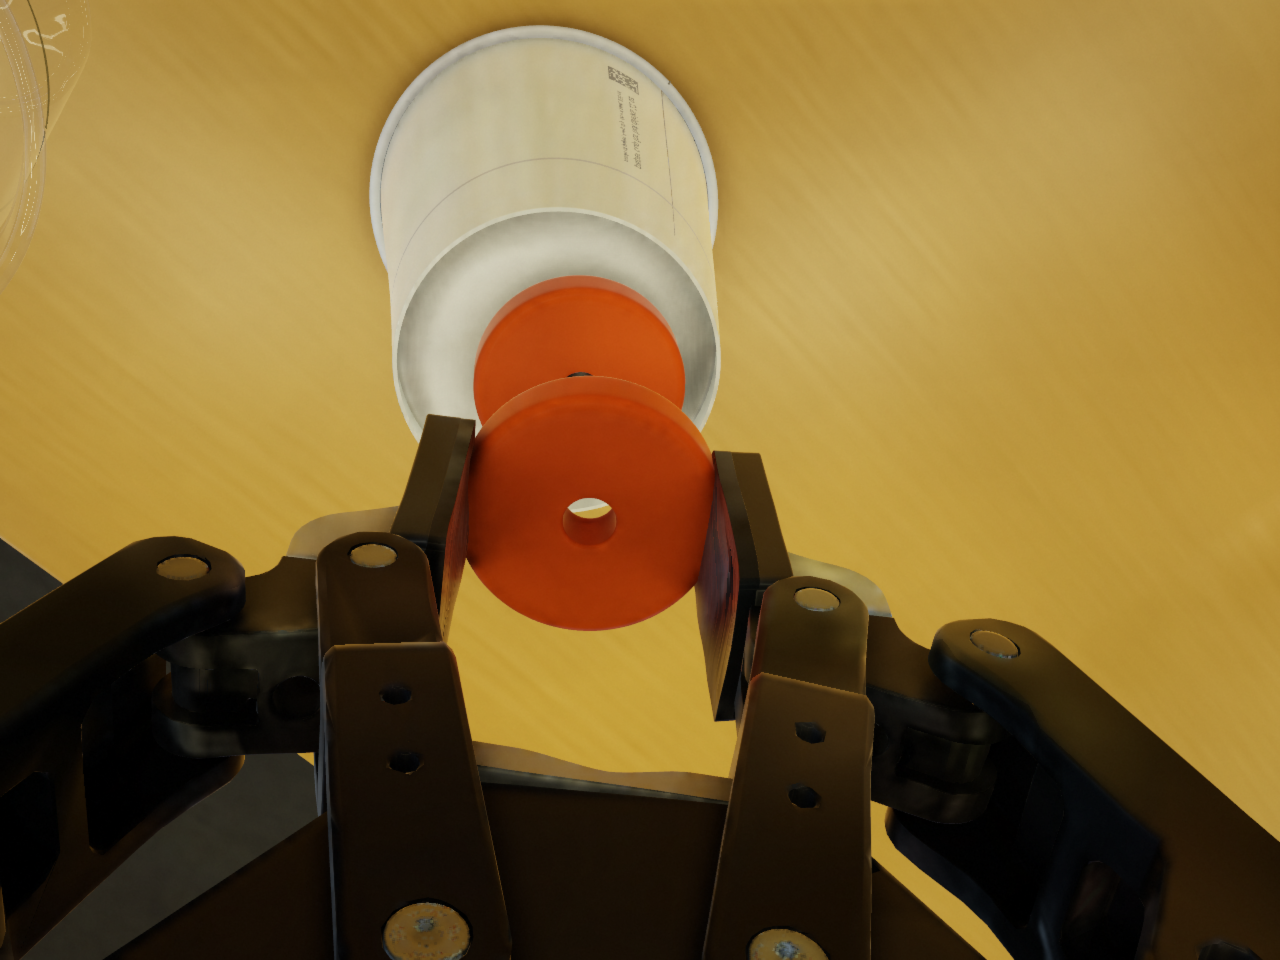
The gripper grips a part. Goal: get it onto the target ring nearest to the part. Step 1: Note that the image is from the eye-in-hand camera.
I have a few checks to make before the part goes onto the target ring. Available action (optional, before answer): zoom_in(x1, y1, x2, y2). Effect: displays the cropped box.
zoom_in(390, 170, 850, 630)
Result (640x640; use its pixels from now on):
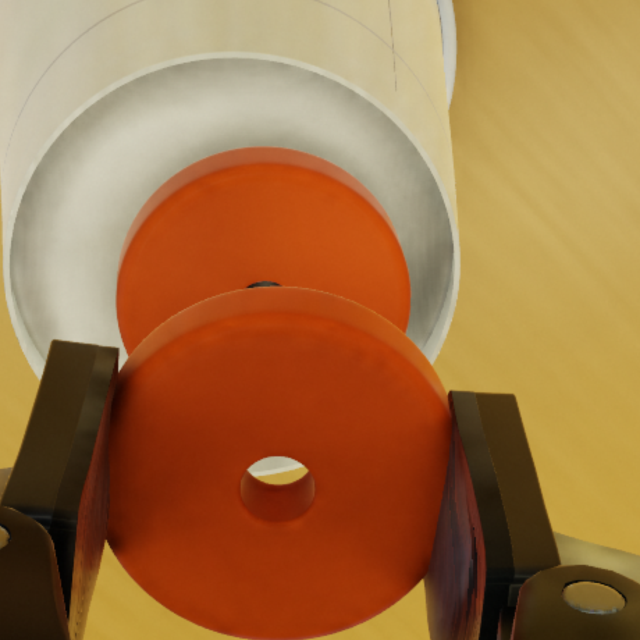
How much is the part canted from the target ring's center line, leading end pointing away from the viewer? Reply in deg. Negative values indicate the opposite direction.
1
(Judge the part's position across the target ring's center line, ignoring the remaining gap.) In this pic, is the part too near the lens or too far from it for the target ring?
Too near
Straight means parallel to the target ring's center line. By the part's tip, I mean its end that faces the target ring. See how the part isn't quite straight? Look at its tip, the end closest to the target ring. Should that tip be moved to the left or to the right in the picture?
Left
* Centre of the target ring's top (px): (264, 310)
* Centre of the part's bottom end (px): (278, 446)
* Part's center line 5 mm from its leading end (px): (278, 468)
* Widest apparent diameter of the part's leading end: 355 px
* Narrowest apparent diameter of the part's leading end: 315 px
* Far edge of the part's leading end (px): (295, 597)
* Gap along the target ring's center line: 0.0407 m
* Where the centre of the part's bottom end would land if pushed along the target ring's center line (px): (261, 295)
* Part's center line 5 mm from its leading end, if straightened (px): (280, 469)
